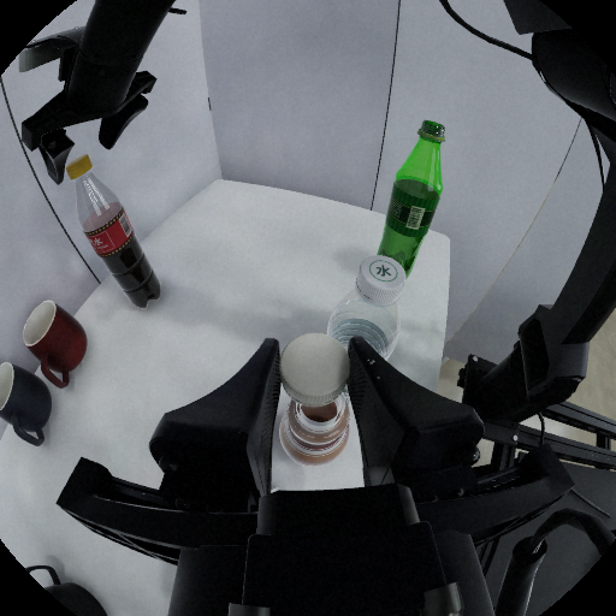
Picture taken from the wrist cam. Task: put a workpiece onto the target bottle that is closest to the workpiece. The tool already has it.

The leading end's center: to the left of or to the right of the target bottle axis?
left

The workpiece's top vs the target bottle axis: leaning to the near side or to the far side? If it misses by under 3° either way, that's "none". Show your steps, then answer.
Leading end at [313, 375]
10 mm back along its center line: [314, 367]
If it were straight, that would be at [314, 367]
The difference has a component of 0.1 px to the near side
At about 2.03 px/mm, that's 0.1 / 2.03 = 0.0 mm
Its top leans asin(0.0 / 10) = 0° that way
Final answer: none

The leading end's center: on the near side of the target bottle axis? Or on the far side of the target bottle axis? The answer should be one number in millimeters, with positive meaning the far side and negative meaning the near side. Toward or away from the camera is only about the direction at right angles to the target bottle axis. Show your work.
Leading end at [313, 375], target bottle at [320, 402]
Gap along the axis ≈ 10.8 mm
Pushed straight on, it lands at [313, 383]
Its miss has a component of 17.6 px to the far side
Scale that way ≈ 1.83 px/mm
Offset = 17.6 / 1.83 = 9.6 mm
Final answer: 9.6
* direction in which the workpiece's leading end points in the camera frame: [-0.01, 0.59, 0.81]
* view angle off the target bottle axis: 16°
